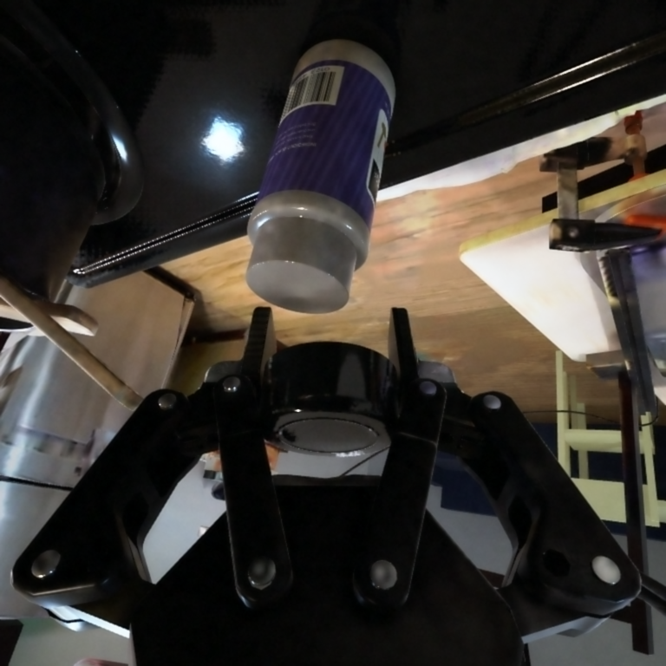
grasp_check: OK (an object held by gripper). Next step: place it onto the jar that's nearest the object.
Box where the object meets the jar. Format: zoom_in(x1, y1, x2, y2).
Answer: zoom_in(170, 170, 480, 480)
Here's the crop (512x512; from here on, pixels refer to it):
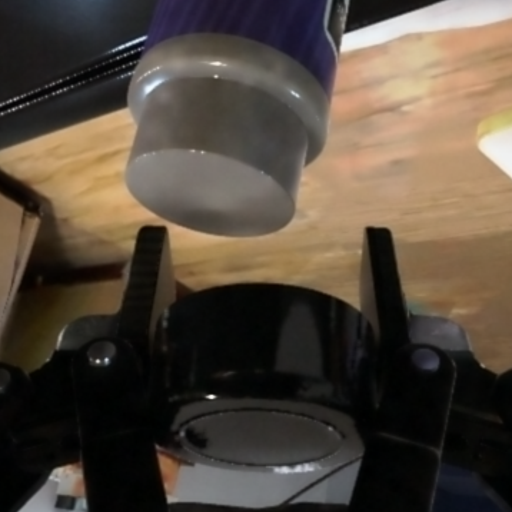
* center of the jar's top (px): [209, 198]
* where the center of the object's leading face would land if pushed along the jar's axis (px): [288, 211]
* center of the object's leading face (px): [264, 338]
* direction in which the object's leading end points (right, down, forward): [0.03, -0.84, 0.54]

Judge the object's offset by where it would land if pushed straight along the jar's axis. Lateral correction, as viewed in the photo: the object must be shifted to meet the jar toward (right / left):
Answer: Left
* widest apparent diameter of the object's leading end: 218 px
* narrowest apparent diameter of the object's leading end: 101 px

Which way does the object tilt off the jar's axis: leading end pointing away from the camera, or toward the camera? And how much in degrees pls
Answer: 11 degrees away

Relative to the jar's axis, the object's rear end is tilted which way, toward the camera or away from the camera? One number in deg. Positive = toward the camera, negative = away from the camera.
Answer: 11

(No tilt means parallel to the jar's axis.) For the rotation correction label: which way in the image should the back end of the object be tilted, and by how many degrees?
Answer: Left, 7°
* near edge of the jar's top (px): [214, 153]
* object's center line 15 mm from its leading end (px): [261, 407]
